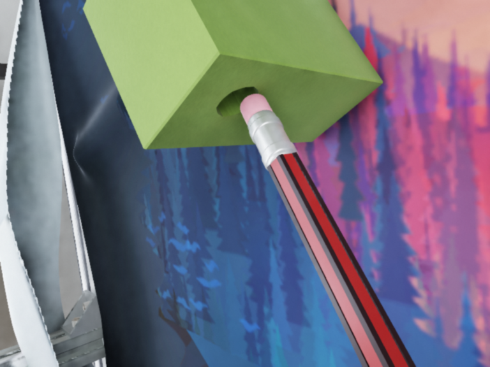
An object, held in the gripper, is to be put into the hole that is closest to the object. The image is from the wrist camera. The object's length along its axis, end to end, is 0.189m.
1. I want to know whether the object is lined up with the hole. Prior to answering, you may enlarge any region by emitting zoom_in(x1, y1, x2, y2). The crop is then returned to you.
zoom_in(200, 70, 350, 220)
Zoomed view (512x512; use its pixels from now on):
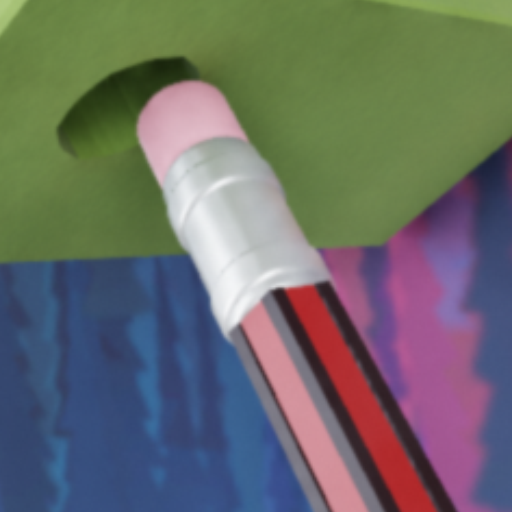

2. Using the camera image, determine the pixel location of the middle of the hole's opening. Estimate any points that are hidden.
[129, 109]

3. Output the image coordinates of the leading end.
[179, 114]

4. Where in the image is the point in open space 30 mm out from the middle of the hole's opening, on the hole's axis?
[318, 462]

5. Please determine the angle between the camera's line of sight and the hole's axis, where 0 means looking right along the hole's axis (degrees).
62.6°

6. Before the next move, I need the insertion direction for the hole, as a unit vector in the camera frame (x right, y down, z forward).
[-0.43, -0.85, 0.29]

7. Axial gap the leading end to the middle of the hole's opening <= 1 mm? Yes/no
yes

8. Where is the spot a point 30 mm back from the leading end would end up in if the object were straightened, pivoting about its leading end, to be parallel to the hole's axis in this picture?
[368, 460]

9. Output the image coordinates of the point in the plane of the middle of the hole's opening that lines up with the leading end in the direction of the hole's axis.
[173, 103]

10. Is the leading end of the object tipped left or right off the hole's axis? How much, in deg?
right, 1.3°

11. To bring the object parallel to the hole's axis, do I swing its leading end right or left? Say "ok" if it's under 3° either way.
ok

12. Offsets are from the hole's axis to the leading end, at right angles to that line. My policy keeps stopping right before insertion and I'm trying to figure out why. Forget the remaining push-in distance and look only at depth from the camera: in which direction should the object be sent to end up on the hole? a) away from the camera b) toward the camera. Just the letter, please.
b

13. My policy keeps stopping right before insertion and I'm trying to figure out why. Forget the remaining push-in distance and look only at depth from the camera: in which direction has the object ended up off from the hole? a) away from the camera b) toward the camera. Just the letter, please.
a

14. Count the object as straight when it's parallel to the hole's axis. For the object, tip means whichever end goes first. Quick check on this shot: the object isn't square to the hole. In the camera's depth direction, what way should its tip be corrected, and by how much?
Toward the camera, 19.6°
